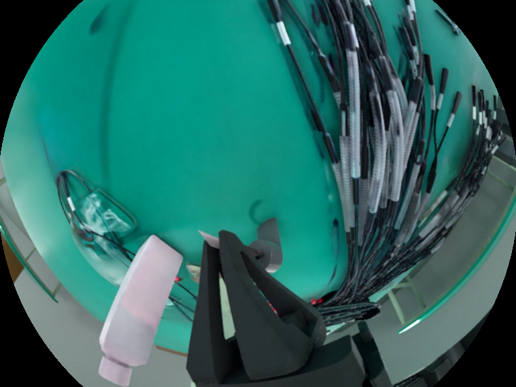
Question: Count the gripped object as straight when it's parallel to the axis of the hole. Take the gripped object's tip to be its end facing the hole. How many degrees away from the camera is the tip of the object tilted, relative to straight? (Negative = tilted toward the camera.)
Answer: 11.2°

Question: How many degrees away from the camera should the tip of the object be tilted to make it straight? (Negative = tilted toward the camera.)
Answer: -11.2°

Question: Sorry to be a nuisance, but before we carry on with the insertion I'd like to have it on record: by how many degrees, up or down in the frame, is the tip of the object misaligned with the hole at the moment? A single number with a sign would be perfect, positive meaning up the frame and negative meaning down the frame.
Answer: -2.7°

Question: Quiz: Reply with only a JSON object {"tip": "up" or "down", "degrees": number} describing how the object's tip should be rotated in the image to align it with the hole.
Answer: {"tip": "up", "degrees": 2.7}
